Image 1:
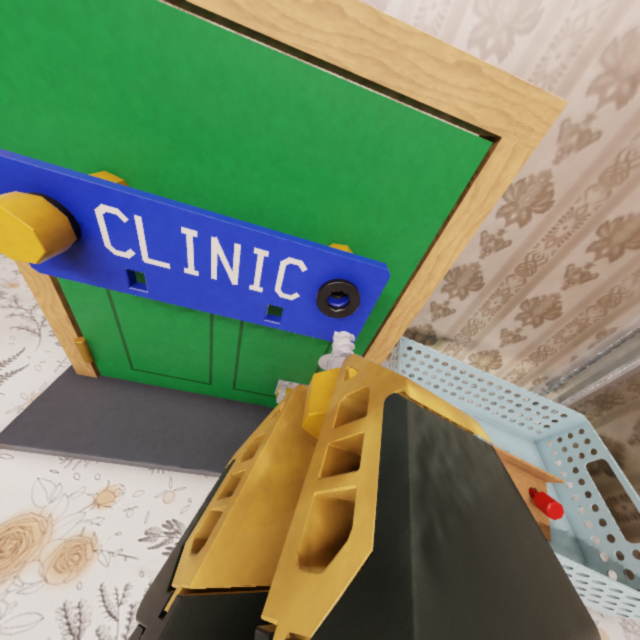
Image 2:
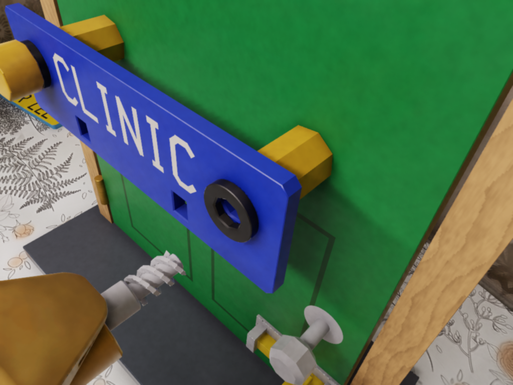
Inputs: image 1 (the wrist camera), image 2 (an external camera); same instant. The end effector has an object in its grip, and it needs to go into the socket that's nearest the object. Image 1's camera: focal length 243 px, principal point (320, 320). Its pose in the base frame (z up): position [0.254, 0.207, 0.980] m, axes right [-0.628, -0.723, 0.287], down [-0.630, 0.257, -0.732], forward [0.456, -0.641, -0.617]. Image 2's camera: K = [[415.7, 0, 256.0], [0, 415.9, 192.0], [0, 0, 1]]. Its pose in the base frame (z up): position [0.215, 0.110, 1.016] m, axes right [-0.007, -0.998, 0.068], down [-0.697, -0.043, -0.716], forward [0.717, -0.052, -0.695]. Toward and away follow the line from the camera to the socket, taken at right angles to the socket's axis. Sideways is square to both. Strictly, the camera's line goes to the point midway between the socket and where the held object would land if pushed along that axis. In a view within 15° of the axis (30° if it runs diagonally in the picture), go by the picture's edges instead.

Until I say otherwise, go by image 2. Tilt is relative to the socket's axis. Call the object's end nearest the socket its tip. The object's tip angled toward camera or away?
toward
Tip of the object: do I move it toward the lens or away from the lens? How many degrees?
Away from the lens, 5°
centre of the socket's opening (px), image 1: (338, 301)
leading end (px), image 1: (344, 335)
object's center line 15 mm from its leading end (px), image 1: (342, 360)
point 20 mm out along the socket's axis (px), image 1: (339, 325)
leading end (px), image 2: (178, 261)
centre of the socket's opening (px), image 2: (226, 214)
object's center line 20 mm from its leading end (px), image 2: (122, 300)
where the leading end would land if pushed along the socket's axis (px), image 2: (232, 221)
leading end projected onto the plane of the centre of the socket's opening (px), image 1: (342, 305)
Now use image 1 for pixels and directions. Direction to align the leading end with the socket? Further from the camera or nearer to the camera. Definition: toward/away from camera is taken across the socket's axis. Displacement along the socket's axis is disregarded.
nearer
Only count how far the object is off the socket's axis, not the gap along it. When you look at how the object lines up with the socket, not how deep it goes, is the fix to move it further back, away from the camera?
No
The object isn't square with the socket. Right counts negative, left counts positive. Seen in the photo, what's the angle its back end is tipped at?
5°
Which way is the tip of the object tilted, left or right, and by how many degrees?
Right, 5 degrees
